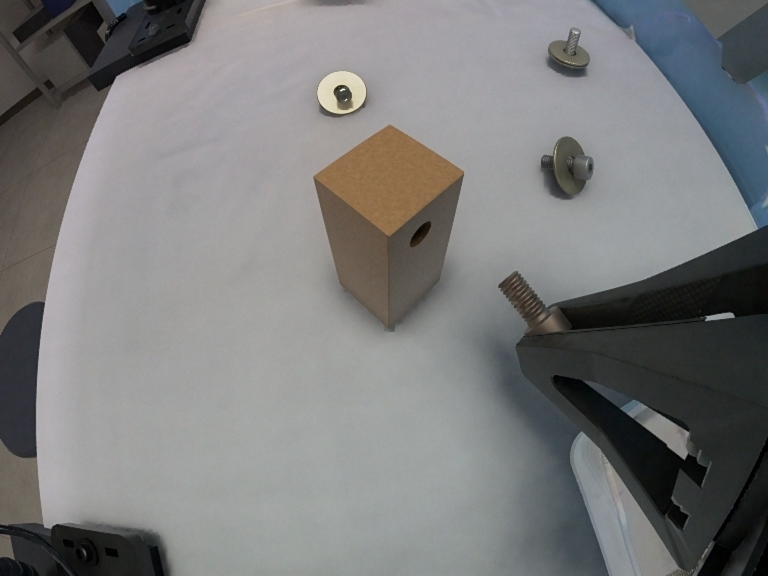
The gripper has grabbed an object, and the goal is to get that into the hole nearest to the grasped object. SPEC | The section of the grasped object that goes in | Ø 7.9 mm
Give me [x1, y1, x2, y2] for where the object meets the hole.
[400, 120, 620, 340]
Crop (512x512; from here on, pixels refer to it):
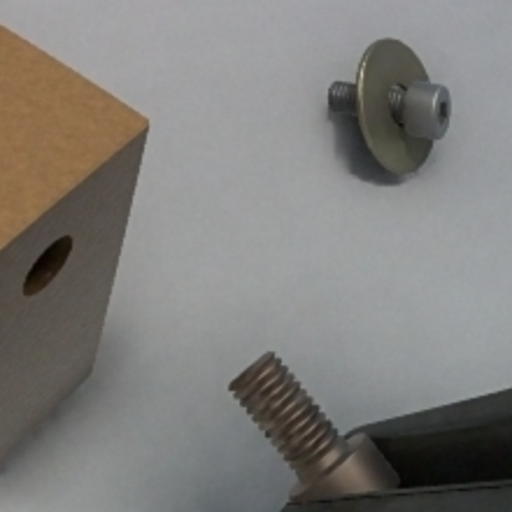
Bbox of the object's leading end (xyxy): [225, 347, 272, 387]
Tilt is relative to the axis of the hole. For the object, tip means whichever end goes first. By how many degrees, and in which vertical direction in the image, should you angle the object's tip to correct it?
12° down
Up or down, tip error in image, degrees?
Up 12°
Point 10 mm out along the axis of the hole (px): (103, 310)
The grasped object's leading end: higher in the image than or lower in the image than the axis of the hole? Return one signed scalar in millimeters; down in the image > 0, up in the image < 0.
-6
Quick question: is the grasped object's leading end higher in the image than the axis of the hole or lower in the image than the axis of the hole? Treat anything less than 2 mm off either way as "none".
Higher
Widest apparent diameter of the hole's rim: 76 px
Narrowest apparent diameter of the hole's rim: 25 px
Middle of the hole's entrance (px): (48, 266)
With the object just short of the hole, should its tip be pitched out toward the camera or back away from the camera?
Back away from the camera
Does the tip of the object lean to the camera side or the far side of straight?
It leans to the camera side, by 7°.
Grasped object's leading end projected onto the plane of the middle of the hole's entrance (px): (73, 230)
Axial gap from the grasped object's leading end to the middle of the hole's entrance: 30 mm
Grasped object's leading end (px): (248, 367)
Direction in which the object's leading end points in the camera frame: [-0.62, -0.77, 0.16]
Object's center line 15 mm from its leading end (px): (321, 458)
